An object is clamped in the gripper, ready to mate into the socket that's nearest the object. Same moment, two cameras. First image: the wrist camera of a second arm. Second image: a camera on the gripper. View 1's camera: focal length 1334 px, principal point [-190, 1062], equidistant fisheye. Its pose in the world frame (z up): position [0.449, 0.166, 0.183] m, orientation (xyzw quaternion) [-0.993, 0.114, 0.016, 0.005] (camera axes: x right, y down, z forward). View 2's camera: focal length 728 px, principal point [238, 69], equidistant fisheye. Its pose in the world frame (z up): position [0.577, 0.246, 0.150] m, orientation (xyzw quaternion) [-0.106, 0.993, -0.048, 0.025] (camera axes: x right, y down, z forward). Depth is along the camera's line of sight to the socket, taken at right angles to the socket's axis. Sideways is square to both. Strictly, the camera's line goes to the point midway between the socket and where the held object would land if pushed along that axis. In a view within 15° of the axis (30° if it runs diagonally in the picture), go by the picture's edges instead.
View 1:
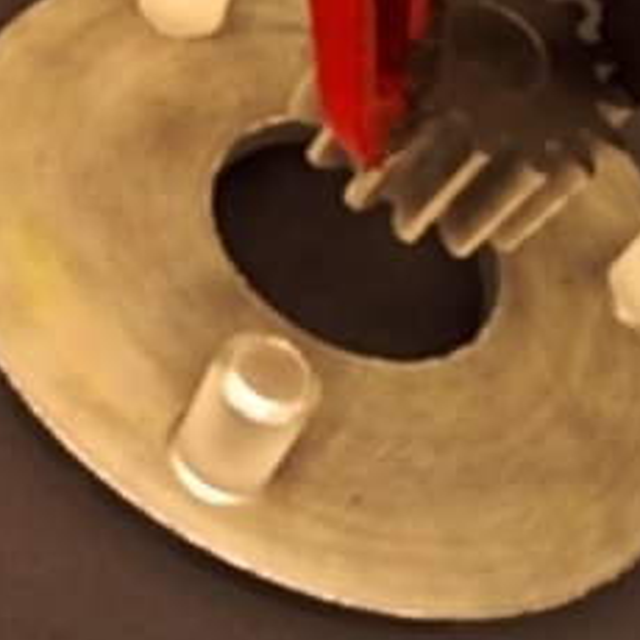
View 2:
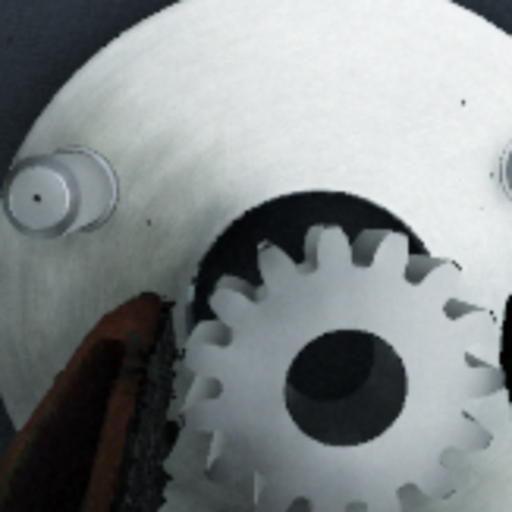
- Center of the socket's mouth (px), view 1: [361, 231]
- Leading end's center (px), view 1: [422, 133]
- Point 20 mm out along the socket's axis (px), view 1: [402, 161]
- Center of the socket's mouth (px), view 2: [317, 318]
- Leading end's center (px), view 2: [327, 355]
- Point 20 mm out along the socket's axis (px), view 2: [324, 345]
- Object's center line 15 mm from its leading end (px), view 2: [337, 373]
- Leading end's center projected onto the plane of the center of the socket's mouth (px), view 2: [316, 315]
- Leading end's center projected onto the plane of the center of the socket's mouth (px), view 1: [363, 233]

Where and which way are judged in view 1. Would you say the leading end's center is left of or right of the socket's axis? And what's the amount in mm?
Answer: 0.5 mm right

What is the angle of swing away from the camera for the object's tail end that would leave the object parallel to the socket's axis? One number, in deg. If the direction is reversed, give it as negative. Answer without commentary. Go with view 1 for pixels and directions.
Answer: 4

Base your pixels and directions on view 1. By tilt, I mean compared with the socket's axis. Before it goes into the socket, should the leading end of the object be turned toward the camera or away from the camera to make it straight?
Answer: toward
